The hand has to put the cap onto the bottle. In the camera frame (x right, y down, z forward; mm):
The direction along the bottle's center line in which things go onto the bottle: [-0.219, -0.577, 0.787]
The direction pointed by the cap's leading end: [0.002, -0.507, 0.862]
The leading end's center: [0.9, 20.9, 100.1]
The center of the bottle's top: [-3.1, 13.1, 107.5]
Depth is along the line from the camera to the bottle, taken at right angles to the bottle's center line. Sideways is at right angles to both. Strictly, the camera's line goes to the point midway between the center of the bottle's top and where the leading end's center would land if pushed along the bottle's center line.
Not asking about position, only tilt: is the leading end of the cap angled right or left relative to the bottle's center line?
Right

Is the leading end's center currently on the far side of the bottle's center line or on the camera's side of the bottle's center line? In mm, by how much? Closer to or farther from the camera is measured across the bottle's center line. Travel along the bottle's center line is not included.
Far side, 2.2 mm

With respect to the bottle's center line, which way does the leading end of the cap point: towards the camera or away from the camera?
Away

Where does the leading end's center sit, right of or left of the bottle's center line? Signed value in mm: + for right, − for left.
1.2
